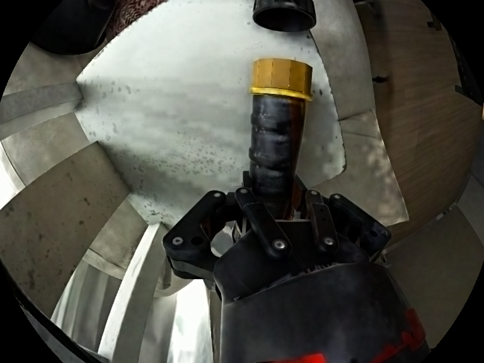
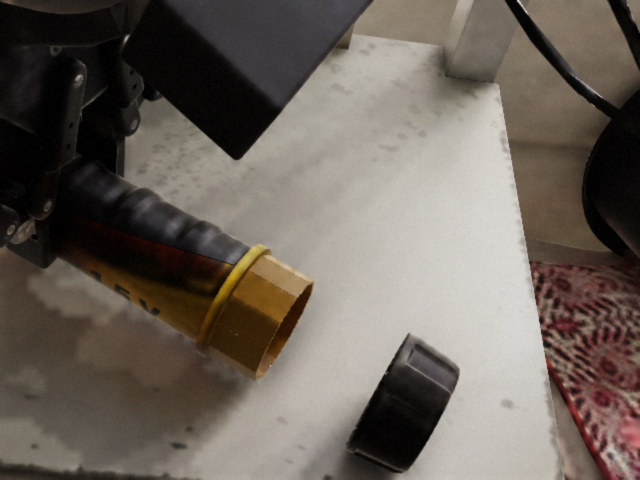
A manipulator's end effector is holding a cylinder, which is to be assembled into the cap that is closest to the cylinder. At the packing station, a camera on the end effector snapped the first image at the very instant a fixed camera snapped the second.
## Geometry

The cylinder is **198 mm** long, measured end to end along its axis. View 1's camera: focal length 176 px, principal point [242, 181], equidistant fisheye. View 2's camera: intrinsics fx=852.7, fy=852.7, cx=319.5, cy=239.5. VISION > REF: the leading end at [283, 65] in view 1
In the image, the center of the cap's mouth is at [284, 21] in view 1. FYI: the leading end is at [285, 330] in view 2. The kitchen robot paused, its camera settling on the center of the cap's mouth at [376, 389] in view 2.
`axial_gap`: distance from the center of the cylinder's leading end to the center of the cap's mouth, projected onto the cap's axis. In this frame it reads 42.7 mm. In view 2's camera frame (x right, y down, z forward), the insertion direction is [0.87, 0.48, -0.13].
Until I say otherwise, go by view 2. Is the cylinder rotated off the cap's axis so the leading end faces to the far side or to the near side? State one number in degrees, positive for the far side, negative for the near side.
-1

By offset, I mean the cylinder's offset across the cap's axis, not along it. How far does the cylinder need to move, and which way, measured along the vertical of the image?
2.0 mm toward the bottom
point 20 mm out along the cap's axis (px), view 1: [283, 41]
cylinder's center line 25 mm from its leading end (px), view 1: [281, 94]
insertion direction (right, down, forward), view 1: [0.04, -0.90, -0.44]
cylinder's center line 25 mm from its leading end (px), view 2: [232, 299]
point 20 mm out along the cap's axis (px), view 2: [332, 363]
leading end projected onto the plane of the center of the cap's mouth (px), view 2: [379, 384]
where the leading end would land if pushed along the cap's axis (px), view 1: [284, 19]

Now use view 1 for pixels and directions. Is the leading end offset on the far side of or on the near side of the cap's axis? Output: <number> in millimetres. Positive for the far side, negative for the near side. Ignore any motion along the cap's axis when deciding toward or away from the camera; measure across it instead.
-3.2

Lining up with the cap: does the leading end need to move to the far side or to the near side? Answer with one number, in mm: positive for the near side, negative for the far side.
-3.2

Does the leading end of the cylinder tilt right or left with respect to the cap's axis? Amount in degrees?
right, 1°

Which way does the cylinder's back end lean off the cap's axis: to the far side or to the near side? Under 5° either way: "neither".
neither
